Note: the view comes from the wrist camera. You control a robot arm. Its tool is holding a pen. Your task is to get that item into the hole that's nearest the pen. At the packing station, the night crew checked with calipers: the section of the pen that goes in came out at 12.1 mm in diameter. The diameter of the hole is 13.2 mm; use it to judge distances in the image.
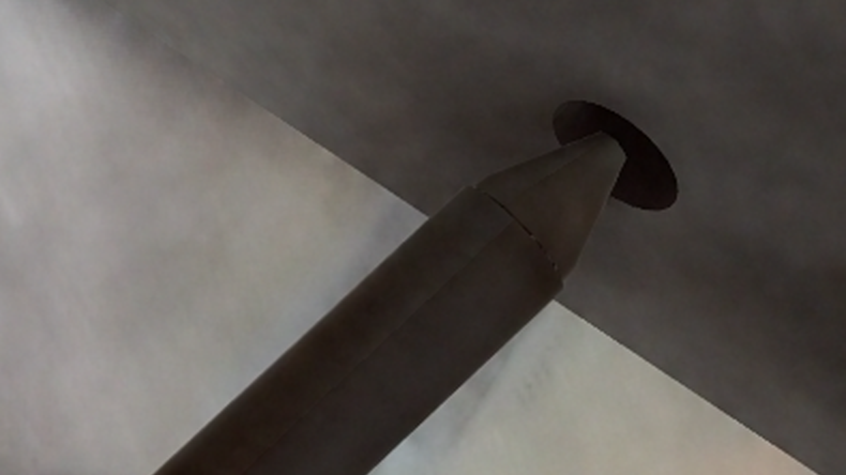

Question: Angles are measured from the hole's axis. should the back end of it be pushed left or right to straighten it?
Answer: right
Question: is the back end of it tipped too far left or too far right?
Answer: left
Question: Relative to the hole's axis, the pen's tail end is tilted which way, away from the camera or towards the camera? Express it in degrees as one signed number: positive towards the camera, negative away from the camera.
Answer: -12.7
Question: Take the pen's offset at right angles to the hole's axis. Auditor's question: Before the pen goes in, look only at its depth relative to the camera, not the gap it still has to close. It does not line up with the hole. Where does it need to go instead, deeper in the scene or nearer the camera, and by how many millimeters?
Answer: Deeper in the scene, 5.2 mm
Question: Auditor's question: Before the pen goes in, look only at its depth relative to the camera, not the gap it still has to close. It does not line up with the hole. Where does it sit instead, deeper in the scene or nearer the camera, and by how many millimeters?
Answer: Nearer the camera, 5.2 mm
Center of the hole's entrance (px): (614, 156)
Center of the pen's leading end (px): (617, 141)
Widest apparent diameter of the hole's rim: 151 px
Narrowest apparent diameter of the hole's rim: 71 px
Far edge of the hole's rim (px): (592, 182)
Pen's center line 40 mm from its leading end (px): (272, 462)
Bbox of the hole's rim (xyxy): [552, 100, 678, 210]
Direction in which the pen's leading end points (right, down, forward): [0.72, -0.67, 0.14]
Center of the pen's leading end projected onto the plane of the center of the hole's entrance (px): (627, 129)
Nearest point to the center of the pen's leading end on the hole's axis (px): (604, 168)
